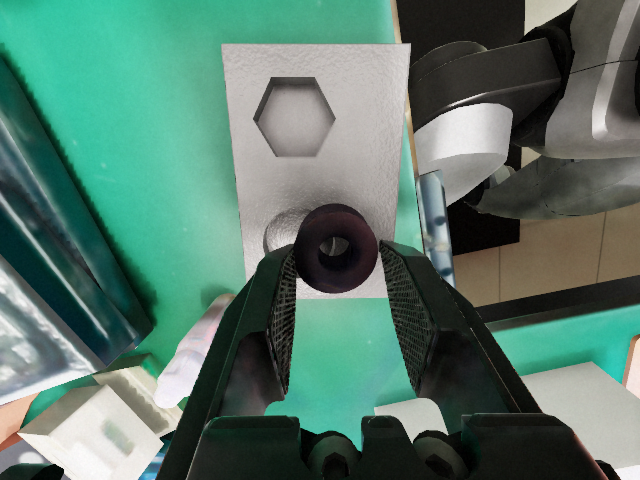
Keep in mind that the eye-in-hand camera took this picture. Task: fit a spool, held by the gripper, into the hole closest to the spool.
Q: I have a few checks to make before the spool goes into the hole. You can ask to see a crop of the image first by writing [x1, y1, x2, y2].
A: [220, 110, 430, 320]
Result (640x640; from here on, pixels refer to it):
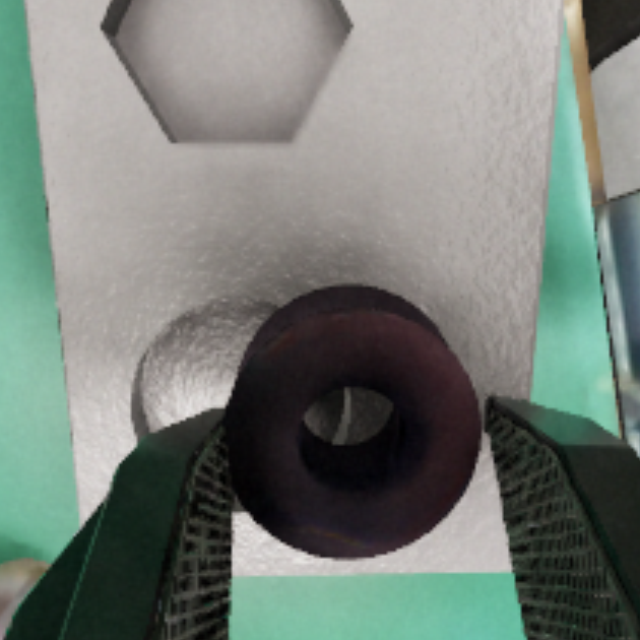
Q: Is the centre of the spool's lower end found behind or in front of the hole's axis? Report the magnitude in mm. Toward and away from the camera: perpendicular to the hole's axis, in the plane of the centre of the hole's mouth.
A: In front, 5.8 mm
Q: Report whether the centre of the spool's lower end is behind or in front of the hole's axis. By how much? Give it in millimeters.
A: In front, 5.8 mm
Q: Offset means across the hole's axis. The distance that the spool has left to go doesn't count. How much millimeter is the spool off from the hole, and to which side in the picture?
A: 16.4 mm to the right
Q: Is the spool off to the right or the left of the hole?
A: It's off to the right.
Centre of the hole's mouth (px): (240, 411)
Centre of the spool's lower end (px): (346, 399)
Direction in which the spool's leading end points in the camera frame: [-0.02, -0.32, 0.95]
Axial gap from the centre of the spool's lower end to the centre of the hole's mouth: 12.4 mm
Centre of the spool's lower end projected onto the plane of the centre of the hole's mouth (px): (340, 376)
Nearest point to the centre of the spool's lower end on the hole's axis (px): (235, 437)
